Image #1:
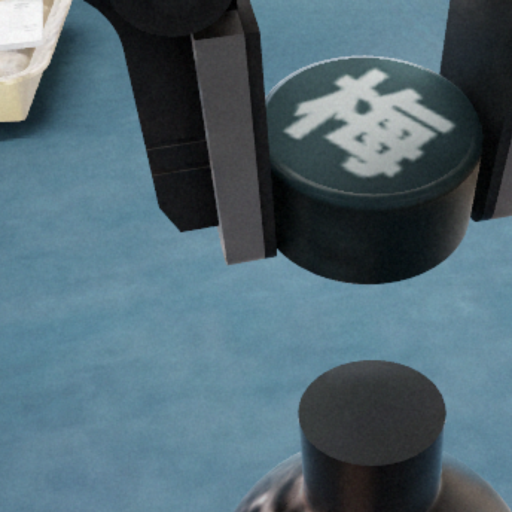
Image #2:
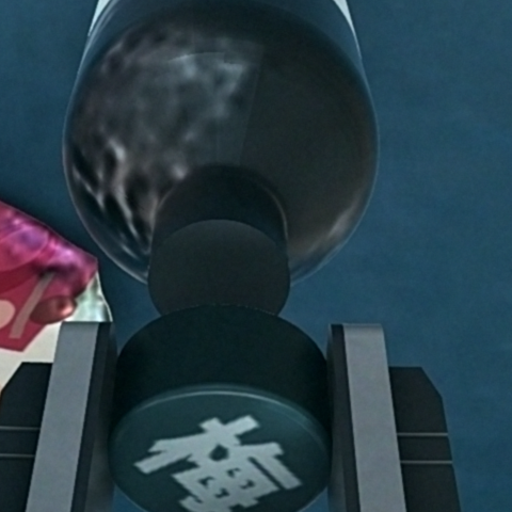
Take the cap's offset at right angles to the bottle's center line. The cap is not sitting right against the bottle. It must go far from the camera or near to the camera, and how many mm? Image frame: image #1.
Near to the camera, by 6.0 mm.
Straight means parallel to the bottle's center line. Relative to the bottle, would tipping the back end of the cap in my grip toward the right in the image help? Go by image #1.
No
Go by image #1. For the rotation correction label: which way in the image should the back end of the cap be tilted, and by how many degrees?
Left, 2°
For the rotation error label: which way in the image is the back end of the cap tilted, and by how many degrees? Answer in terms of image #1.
Right, 2°
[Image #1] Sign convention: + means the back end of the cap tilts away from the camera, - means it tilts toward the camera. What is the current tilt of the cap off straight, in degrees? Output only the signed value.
-11
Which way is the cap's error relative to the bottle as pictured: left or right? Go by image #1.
Left
